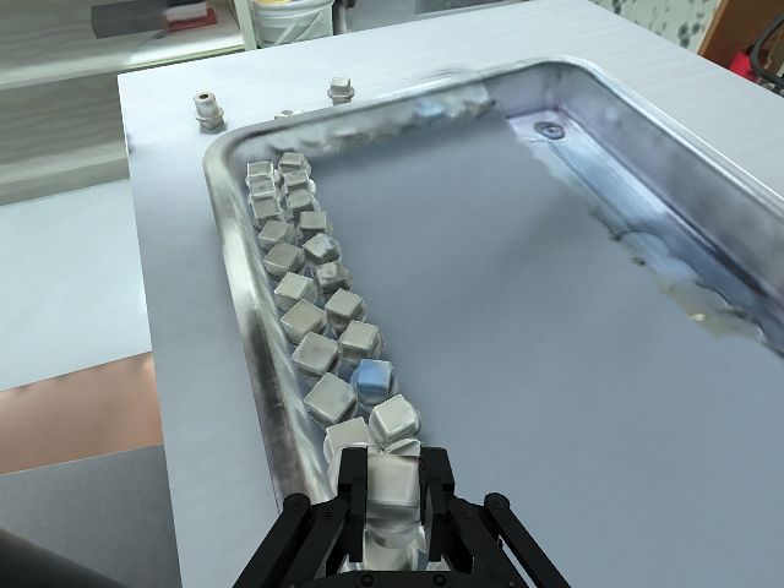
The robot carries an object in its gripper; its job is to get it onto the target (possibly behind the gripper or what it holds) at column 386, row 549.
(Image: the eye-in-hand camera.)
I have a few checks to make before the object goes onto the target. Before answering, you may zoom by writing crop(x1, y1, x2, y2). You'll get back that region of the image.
crop(320, 418, 490, 588)
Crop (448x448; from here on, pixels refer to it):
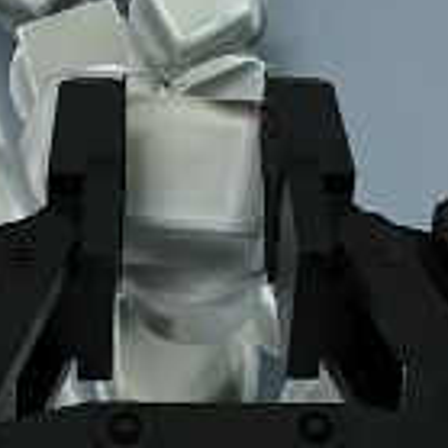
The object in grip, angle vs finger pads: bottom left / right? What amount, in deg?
right, 3°
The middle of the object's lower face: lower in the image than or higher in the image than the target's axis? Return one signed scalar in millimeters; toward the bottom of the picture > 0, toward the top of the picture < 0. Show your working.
Bottom at (193, 280), target at (176, 346)
Gap along the axis ≈ 28.3 mm
Pushed straight on, it lands at (194, 332)
Its miss has a component of 13.8 px toward the top of the picture
Scale that way ≈ 7.01 px/mm
Offset = 13.8 / 7.01 = 2.0 mm
Final answer: -2.0
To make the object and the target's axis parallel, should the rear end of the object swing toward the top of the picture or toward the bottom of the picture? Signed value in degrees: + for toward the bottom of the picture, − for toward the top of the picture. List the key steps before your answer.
Bottom at (193, 280)
20 mm back along its center line: (191, 195)
If it were straight, that would be at (192, 234)
The difference has a component of 40.9 px toward the top of the picture
At about 7.96 px/mm, that's 40.9 / 7.96 = 5.1 mm
Its rear end leans asin(5.1 / 20) = 15° that way, so its bottom points toward the bottom of the picture
Final answer: 15
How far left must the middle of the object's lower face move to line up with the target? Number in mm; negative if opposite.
2.8
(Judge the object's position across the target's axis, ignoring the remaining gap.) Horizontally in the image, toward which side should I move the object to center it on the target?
The left.
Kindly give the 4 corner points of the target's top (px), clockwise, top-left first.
(113, 292), (225, 276), (243, 404), (123, 421)
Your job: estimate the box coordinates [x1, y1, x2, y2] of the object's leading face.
[123, 216, 262, 350]
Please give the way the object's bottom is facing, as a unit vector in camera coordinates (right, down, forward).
[0.01, 0.83, 0.56]
